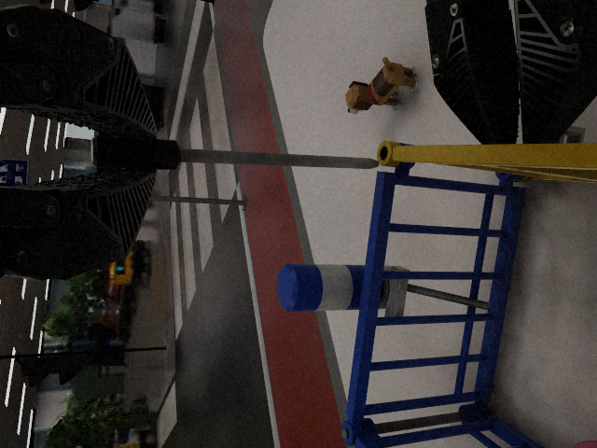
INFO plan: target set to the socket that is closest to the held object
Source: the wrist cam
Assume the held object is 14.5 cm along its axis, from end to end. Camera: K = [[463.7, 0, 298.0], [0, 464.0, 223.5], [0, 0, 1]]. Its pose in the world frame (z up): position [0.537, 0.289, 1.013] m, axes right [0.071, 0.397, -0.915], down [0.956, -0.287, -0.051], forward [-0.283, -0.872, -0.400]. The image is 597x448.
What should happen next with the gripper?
Swing the held object's rear end 3° up in the image and 5° away from the camera, pivoting on its leading end. Move the held object 6.3 mm up in the image and 1.9 mm toward the camera. Then guide it straight in.
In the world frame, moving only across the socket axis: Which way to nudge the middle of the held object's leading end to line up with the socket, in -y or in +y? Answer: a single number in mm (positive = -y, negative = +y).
-4.6
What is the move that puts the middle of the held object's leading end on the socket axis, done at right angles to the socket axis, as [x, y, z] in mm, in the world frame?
[-4.7, 4.6, 0.0]
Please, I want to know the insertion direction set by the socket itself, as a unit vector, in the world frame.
[0.00, 0.00, -1.00]
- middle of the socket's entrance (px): [383, 153]
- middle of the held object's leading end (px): [377, 163]
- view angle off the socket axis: 57°
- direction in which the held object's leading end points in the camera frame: [0.88, -0.03, 0.47]
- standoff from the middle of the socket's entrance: 1.9 mm
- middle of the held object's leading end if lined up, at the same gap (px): [380, 152]
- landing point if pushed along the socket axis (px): [380, 164]
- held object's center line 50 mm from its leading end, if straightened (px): [294, 153]
